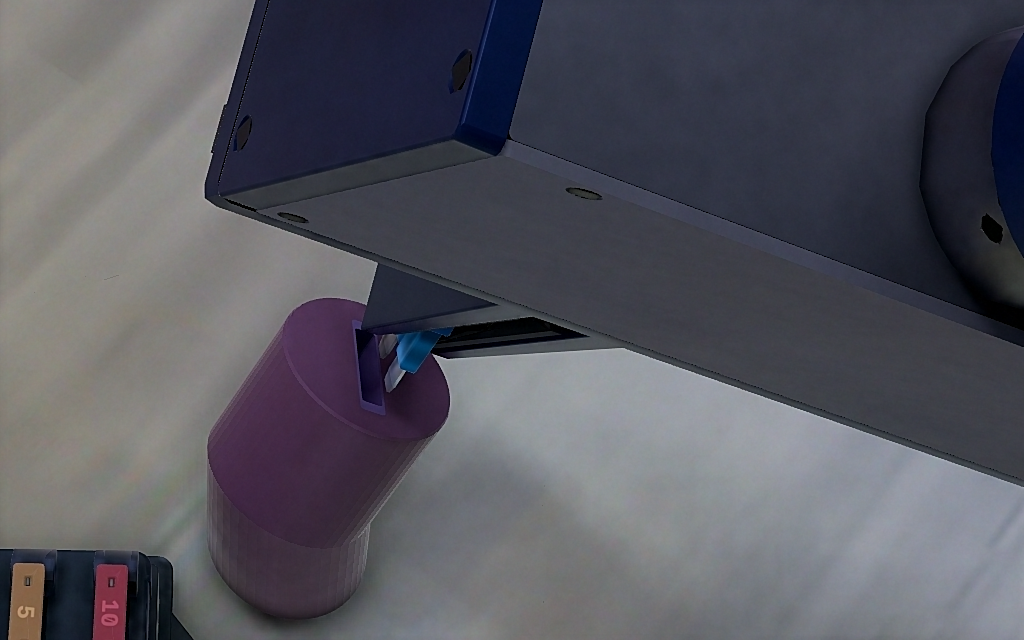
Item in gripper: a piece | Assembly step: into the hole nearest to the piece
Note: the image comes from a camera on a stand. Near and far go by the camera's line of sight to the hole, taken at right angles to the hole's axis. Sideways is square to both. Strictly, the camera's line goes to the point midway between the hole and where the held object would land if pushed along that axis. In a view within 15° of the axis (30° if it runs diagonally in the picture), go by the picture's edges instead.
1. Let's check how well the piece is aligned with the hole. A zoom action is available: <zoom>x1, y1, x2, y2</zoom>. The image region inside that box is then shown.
<zoom>260, 290, 460, 490</zoom>
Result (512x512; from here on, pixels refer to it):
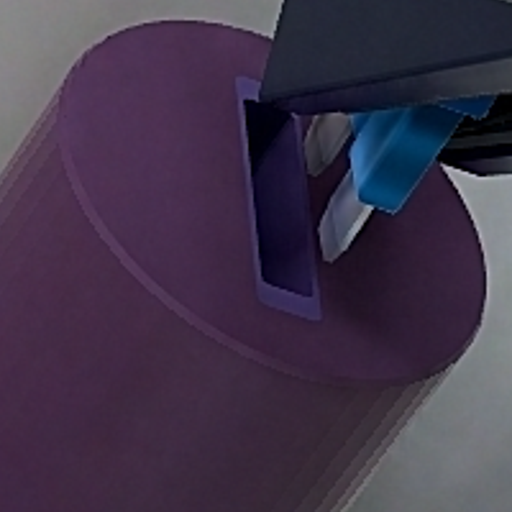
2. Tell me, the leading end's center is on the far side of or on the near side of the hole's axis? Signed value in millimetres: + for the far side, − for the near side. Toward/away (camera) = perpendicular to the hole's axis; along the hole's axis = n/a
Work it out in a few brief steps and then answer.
Leading end at (317, 202), hole at (278, 196)
Gap along the axis ≈ 4.4 mm
Pushed straight in, it lands at (287, 244)
Its miss has a component of 33.5 px to the near side
Scale that way ≈ 8.63 px/mm
Offset = 33.5 / 8.63 = 3.9 mm
Final answer: -3.9
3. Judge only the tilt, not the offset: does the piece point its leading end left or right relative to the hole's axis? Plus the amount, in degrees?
right, 3°
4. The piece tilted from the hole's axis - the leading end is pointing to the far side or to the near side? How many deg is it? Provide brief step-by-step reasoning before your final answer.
Leading end at (317, 202)
10 mm back along its center line: (385, 96)
If it were straight, that would be at (386, 105)
The difference has a component of 7.2 px to the far side
At about 8.54 px/mm, that's 7.2 / 8.54 = 0.8 mm
Its rear end leans asin(0.8 / 10) = 5° that way, so its leading end points to the near side
Final answer: near side, 5°
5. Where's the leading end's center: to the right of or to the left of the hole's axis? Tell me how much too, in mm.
right, 2.4 mm
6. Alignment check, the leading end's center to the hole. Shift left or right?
left
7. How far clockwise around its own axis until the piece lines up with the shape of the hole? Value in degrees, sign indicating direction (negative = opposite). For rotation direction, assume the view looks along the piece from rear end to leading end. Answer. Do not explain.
-1
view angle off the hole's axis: 54°
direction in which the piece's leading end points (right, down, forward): [-0.48, 0.73, 0.49]
